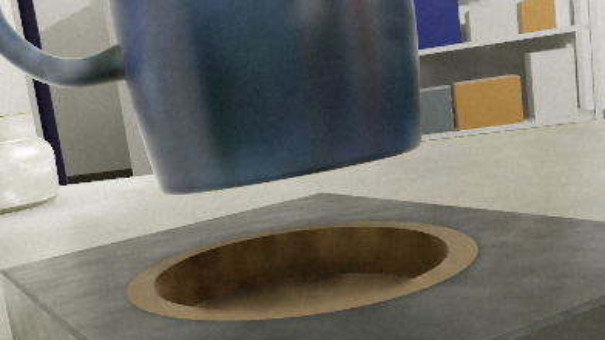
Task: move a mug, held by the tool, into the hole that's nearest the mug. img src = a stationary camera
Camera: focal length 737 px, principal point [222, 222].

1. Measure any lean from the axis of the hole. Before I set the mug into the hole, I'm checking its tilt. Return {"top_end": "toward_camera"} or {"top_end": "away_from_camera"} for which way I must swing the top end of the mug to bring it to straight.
{"top_end": "toward_camera"}
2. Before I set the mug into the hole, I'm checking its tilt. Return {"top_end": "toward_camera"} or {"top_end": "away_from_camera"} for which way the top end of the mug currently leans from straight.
{"top_end": "away_from_camera"}
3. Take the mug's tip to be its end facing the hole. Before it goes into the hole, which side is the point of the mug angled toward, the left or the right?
It's angled toward the right.
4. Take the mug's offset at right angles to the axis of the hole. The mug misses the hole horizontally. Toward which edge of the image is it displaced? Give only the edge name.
right
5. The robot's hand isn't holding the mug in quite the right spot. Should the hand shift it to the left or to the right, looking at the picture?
It should shift it to the left.
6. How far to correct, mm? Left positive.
0.9 mm
